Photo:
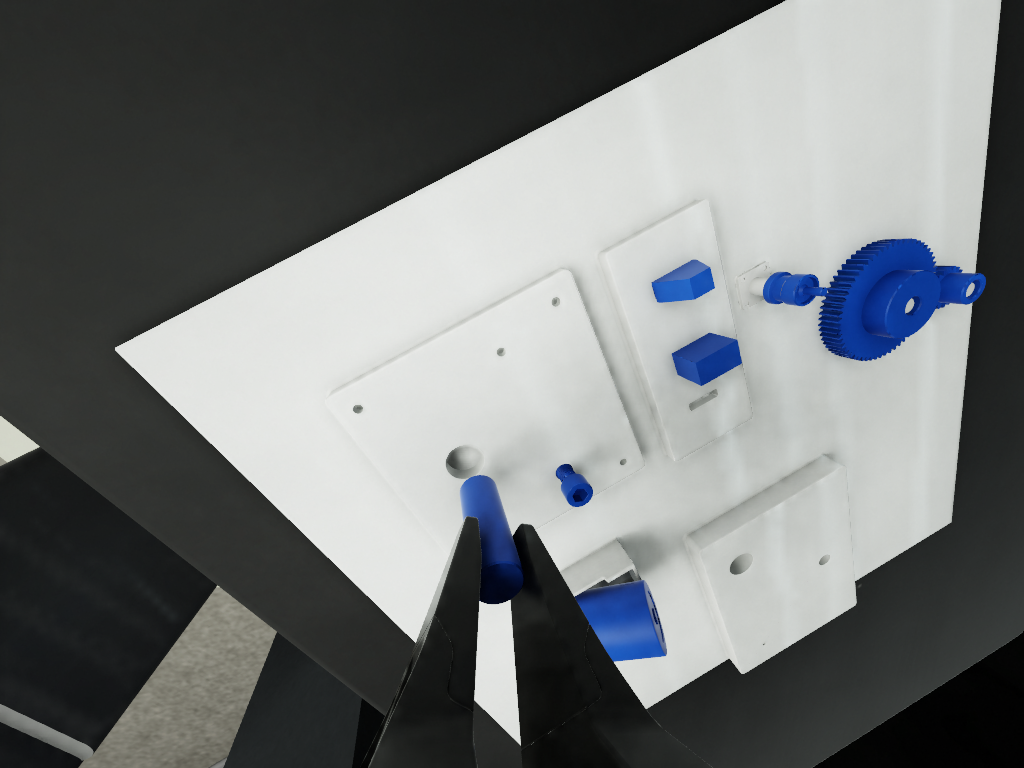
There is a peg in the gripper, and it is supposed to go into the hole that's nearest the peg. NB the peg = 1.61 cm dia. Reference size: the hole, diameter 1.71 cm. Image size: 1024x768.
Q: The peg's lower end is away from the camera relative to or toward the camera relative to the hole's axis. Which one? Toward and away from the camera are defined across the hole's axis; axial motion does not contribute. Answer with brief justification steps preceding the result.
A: Leading end at (478, 491), hole at (465, 462)
Gap along the axis ≈ 12.3 mm
Pushed straight in, it lands at (474, 475)
Its miss has a component of 14.4 px away from the camera
Scale that way ≈ 1.88 px/mm
Offset = 14.4 / 1.88 = 7.7 mm
=> away
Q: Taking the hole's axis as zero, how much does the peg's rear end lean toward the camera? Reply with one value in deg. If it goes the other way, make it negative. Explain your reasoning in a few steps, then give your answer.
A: If it were straight, the peg would be seen about 37° from end-on
It's seen about 34° from end-on
Its rear end leans 37 - 34 = 3° toward the camera, so its leading end points away from the camera
=> 3
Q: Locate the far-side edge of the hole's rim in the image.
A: (468, 478)
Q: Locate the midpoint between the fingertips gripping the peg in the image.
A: (489, 527)
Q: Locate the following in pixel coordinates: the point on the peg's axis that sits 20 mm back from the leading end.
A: (485, 521)
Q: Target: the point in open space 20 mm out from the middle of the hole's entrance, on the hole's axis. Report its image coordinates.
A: (470, 489)
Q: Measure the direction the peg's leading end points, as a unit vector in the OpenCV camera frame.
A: [-0.21, -0.28, 0.94]
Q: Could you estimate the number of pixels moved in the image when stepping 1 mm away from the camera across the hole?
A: 1.9
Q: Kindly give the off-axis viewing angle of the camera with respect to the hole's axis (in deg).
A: 32
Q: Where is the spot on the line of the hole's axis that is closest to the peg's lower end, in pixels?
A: (468, 478)
